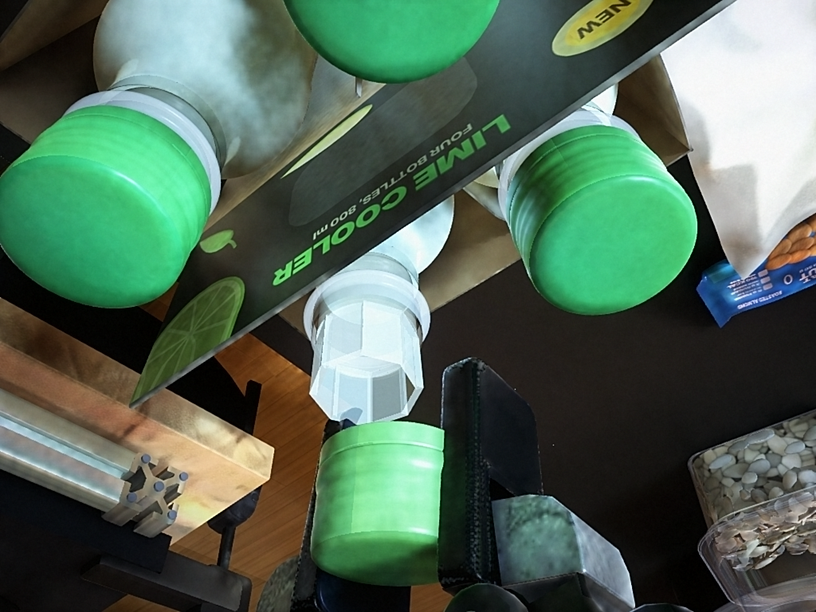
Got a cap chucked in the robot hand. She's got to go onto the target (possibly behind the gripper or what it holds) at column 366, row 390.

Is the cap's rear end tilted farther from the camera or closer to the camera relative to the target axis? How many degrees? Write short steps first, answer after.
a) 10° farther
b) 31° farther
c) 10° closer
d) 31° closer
Leading end at [396, 458]
10 mm back along its center line: [394, 516]
If it were straight, that would be at [398, 511]
The difference has a component of 6.3 px farther from the camera
At about 3.48 px/mm, that's 6.3 / 3.48 = 1.8 mm
Its rear end leans asin(1.8 / 10) = 10° that way, so its leading end points closer to the camera
Answer: a
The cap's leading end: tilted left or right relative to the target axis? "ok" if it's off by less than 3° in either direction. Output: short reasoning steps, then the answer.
Leading end at [396, 458]
10 mm back along its center line: [394, 516]
If it were straight, that would be at [398, 511]
The difference has a component of 4.3 px left
At about 6.29 px/mm, that's 4.3 / 6.29 = 0.7 mm
Its rear end leans asin(0.7 / 10) = 4° that way, so its leading end points right
Answer: Right
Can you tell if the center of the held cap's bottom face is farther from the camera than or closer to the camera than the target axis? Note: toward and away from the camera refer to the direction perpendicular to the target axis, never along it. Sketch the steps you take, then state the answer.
Leading end at [396, 458], target at [366, 390]
Gap along the axis ≈ 12.2 mm
Pushed straight on, it lands at [394, 404]
Its miss has a component of 14.6 px farther from the camera
Scale that way ≈ 3.66 px/mm
Offset = 14.6 / 3.66 = 4.0 mm
Answer: Farther
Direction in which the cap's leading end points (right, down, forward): [0.02, -0.75, 0.66]
